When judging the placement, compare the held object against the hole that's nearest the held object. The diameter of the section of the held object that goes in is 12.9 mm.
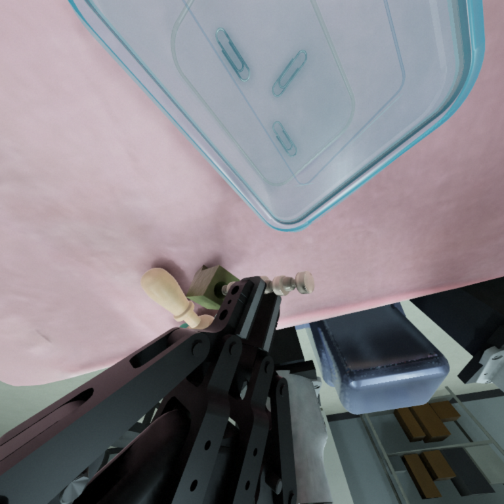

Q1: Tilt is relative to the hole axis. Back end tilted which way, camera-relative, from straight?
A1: Away from the camera.
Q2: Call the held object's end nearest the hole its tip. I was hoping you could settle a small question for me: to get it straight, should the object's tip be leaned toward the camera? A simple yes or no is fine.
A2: No
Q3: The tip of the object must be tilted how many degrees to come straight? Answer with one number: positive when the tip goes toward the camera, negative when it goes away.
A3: -3°
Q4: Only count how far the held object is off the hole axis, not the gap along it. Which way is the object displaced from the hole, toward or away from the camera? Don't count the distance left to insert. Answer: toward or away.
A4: away
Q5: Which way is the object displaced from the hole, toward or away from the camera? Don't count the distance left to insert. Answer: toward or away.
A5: away
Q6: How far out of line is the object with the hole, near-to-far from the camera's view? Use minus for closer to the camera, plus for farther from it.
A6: +1.8 mm
